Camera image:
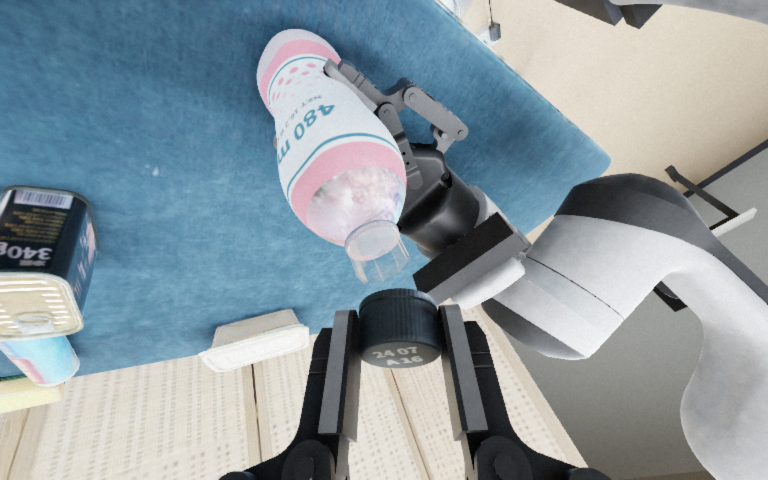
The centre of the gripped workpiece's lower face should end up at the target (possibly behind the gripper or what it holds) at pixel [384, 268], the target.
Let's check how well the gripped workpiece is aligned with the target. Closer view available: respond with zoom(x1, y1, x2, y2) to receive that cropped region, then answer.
zoom(290, 230, 480, 420)
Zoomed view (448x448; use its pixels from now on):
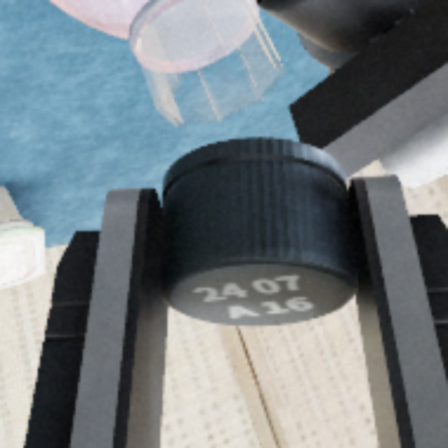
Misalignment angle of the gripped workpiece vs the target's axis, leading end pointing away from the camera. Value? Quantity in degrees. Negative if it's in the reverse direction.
12
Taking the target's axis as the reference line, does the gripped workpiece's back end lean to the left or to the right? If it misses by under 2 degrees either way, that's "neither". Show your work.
Leading end at (254, 185)
10 mm back along its center line: (256, 242)
If it were straight, that would be at (278, 241)
The difference has a component of 20.3 px to the left
At about 6.24 px/mm, that's 20.3 / 6.24 = 3.3 mm
Its back end leans asin(3.3 / 10) = 19° that way, so its leading end points to the right
Answer: left
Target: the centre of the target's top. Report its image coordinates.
(223, 91)
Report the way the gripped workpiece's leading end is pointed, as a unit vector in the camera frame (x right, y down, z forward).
[0.00, -0.74, 0.67]
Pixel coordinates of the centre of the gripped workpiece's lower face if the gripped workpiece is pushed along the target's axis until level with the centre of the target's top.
(213, 91)
